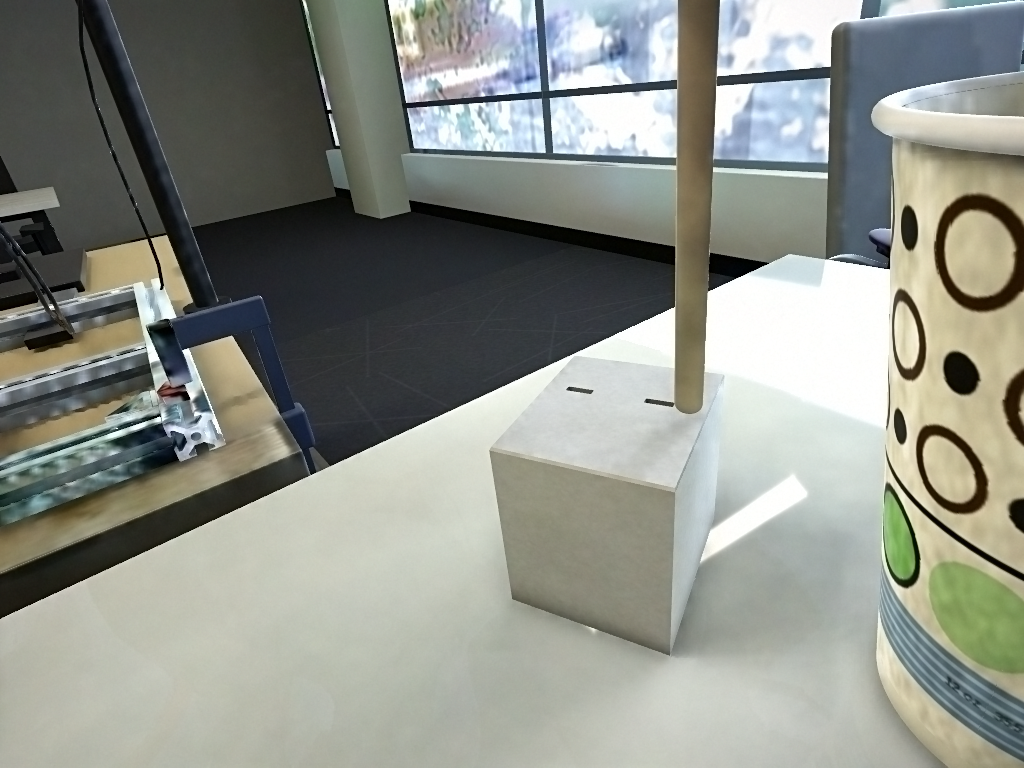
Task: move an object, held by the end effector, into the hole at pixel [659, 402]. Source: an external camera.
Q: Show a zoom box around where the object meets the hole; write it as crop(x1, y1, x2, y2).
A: crop(580, 310, 800, 530)
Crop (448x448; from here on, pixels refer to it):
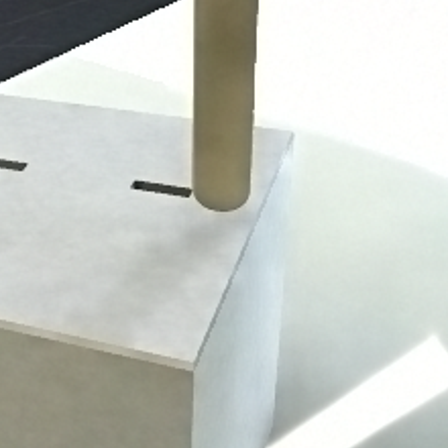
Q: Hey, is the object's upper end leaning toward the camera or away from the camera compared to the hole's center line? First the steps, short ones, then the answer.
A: If it were straight, the object would be seen about 58° from end-on
It's seen about 54° from end-on
Its upper end leans 58 - 54 = 4° toward the camera, so its bottom points away from the camera
Answer: Toward
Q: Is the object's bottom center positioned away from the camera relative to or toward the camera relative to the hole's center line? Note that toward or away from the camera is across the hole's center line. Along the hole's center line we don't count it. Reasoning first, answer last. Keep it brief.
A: Bottom at [220, 209], hole at [161, 188]
Gap along the axis ≈ 1.2 mm
Pushed straight in, it lands at [220, 217]
Its miss has a component of 26.9 px toward the camera
Scale that way ≈ 4.39 px/mm
Offset = 26.9 / 4.39 = 6.1 mm
Answer: Toward
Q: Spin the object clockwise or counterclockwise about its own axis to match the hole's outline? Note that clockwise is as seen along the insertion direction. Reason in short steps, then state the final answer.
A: Across its bottom, its midline runs from [196, 207] to [245, 210]
Matched to the hole, that would run from [196, 205] to [245, 213]
So it's rolled about 10° counterclockwise
Answer: Clockwise
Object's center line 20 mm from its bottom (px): [224, 57]
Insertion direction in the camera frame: [0.11, 0.88, 0.47]
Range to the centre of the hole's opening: 14.6 cm
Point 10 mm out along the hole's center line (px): [162, 115]
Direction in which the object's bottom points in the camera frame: [0.14, 0.83, 0.54]
